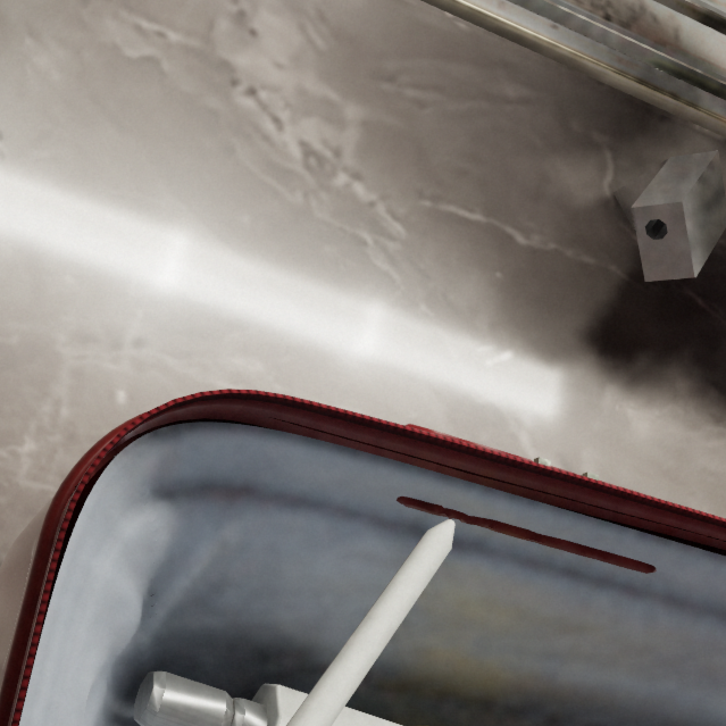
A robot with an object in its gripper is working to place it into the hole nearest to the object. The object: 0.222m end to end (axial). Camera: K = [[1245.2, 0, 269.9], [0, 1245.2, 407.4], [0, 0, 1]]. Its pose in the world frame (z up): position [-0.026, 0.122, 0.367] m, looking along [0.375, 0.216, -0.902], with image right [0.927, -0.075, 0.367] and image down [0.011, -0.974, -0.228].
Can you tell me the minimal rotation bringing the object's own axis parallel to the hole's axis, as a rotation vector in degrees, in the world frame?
[1, -1, 0]
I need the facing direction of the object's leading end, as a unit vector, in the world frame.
[0.72, 0.56, -0.41]
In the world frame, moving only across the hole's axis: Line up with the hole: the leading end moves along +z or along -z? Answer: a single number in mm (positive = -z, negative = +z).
5.7
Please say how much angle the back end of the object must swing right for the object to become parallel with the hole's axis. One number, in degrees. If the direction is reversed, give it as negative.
-1
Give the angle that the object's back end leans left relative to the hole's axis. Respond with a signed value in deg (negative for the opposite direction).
-1
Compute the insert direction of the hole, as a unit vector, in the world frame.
[0.72, 0.58, -0.38]
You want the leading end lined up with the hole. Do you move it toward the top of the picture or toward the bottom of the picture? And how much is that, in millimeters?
5.7 mm down
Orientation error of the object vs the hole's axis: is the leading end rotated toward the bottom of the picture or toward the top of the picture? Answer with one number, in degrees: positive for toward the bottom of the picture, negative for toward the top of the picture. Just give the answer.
2
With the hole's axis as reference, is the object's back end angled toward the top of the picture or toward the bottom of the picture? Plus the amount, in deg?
2 degrees up
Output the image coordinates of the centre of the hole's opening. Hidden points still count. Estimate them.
(656,229)
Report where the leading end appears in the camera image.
(450,522)
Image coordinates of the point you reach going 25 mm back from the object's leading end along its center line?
(404,589)
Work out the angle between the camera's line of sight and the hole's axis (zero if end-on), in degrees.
25
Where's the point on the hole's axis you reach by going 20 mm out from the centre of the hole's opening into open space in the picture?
(639,252)
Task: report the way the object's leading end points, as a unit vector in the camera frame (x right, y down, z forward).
[0.47, -0.45, 0.76]
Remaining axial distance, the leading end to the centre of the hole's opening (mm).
183.5 mm
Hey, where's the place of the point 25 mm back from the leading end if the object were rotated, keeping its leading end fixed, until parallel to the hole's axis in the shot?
(402,591)
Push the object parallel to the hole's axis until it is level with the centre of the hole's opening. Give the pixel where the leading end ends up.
(668,214)
